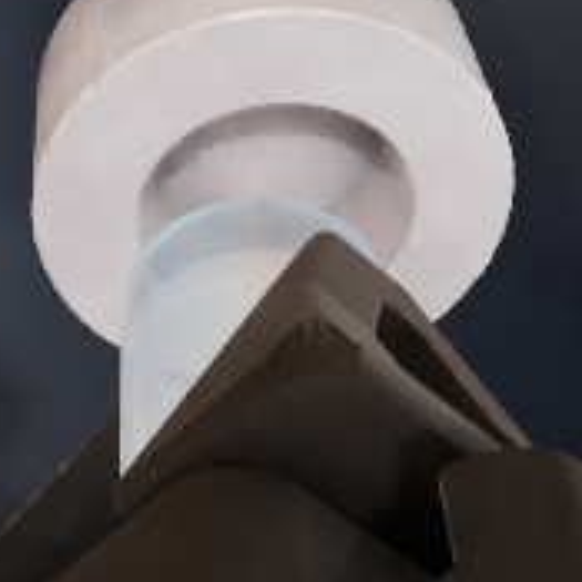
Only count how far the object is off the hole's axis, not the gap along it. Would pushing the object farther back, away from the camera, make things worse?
Yes

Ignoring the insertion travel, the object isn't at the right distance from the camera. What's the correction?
Bring it closer to the camera.

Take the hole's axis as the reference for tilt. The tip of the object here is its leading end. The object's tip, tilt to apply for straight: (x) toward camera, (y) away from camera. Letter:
x

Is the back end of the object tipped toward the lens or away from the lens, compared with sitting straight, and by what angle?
Toward the lens, 10°

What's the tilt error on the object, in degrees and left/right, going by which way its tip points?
3° right

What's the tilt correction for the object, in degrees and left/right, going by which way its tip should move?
3° left

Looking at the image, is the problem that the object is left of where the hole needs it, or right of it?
It's left of it.
